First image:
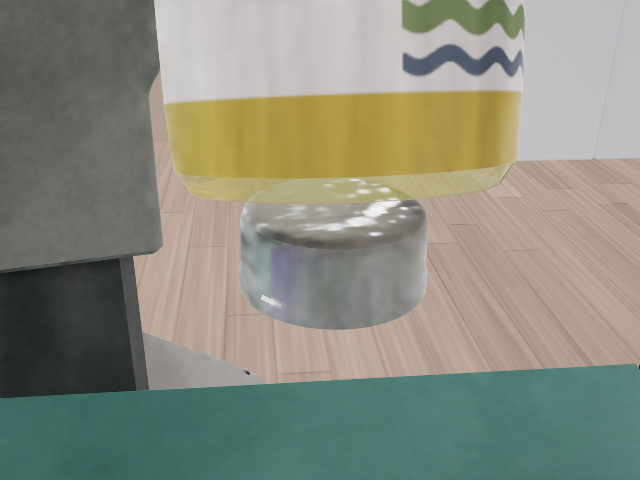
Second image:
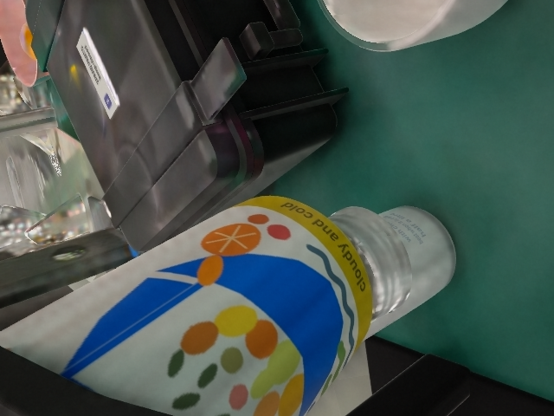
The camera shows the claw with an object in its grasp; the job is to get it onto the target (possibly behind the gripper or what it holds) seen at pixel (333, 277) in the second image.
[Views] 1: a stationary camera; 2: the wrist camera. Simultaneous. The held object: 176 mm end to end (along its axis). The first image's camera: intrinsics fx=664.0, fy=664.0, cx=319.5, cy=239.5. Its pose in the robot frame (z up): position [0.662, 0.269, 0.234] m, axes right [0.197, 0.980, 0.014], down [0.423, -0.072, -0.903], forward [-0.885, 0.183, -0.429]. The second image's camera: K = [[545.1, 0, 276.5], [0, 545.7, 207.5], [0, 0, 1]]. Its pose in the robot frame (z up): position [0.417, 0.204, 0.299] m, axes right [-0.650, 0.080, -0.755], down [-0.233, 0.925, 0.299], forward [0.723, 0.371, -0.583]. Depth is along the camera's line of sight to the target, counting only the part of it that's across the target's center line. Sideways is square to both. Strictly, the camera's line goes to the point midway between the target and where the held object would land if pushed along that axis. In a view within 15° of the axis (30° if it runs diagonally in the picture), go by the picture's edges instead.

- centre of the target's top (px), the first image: (334, 206)
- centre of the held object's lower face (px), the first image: (344, 183)
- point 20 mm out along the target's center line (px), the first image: (336, 113)
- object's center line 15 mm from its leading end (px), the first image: (342, 103)
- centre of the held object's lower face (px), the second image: (295, 276)
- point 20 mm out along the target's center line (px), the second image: (291, 300)
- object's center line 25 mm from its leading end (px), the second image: (253, 311)
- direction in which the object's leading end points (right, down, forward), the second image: [0.56, -0.35, 0.75]
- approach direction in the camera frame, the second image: [0.76, -0.30, 0.58]
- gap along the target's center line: 9.0 mm
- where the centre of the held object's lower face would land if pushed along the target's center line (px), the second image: (313, 267)
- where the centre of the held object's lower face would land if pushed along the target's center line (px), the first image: (343, 226)
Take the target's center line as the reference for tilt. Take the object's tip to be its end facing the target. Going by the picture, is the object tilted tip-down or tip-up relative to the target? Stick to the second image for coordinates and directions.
tip-up
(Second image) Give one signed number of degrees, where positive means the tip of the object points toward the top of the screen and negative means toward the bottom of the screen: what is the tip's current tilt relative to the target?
9
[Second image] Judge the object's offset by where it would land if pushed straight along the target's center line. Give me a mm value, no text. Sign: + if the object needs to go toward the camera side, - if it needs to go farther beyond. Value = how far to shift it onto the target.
7.8
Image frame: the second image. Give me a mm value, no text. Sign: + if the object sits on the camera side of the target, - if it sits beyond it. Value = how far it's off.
-7.8
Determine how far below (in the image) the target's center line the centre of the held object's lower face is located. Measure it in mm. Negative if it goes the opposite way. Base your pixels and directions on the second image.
-6.5
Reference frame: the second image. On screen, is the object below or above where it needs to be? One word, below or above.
above
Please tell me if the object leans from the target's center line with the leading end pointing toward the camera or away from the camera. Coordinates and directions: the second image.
away
